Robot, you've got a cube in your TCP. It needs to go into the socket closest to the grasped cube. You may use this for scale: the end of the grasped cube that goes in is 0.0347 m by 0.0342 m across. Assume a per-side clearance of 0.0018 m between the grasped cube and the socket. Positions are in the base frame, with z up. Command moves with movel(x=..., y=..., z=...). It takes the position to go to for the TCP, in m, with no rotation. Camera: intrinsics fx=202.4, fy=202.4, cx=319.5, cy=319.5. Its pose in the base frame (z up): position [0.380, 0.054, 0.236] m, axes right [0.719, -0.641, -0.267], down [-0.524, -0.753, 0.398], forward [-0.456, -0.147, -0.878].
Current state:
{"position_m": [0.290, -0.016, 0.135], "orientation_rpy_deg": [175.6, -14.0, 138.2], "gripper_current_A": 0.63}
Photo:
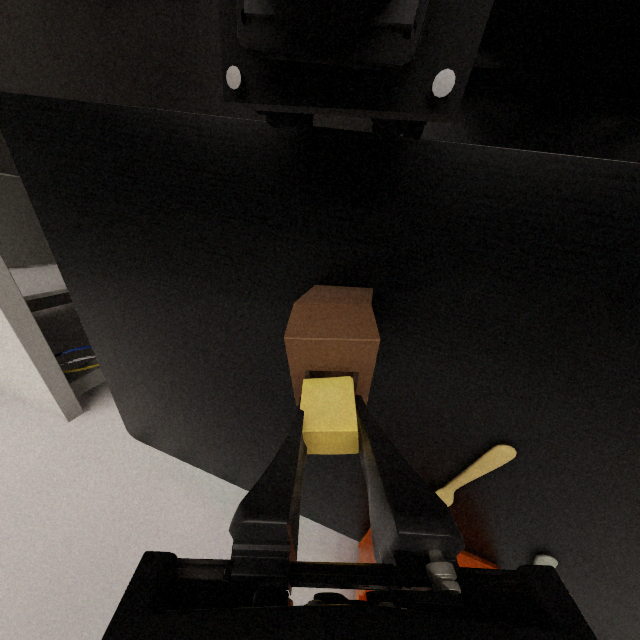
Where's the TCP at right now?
[0.290, -0.016, 0.135]
